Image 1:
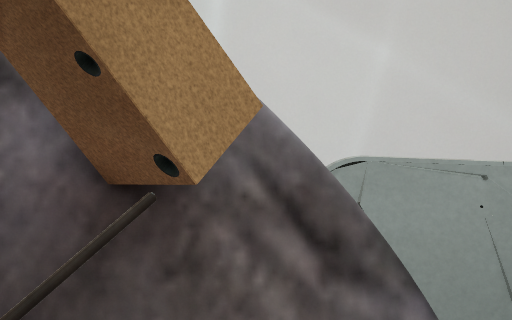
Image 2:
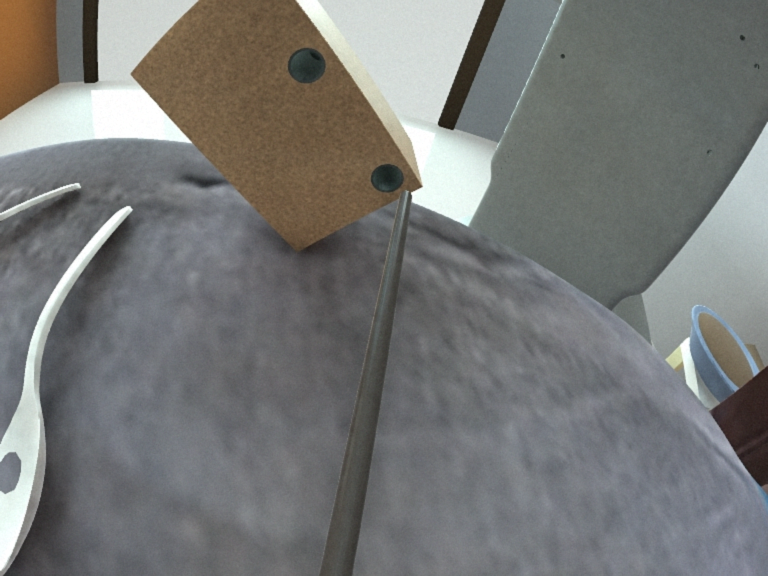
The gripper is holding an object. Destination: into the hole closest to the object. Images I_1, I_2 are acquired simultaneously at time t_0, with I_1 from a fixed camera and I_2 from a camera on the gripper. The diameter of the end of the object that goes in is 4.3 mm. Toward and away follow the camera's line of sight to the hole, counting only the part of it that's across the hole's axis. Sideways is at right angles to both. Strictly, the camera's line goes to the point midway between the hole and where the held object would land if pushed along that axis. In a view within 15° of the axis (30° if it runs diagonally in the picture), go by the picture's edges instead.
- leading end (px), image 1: [154, 195]
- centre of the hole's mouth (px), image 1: [166, 165]
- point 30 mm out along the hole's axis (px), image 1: [115, 224]
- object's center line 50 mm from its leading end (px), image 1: [46, 287]
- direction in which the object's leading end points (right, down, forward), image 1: [0.69, -0.61, 0.39]
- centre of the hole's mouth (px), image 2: [387, 178]
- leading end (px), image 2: [406, 194]
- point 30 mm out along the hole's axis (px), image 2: [391, 229]
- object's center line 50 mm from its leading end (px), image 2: [384, 316]
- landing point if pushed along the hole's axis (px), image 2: [402, 174]
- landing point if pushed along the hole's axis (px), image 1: [177, 168]
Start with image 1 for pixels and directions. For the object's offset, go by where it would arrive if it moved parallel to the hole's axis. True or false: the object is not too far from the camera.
True
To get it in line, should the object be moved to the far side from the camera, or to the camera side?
To the far side from the camera, 4.5 mm.
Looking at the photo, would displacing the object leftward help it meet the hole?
Yes
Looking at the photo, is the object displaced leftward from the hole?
No
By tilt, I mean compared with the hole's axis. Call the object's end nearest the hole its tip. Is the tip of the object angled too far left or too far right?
Too far right
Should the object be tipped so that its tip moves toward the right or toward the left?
Its tip should move toward the left.
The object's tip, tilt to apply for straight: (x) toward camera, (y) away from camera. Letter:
y
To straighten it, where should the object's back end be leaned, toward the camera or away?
It should be leaned toward the camera.
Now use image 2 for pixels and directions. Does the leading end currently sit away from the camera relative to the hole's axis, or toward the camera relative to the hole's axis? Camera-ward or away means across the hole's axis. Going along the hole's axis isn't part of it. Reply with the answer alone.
toward
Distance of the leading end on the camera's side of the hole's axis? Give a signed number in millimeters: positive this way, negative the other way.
1.0
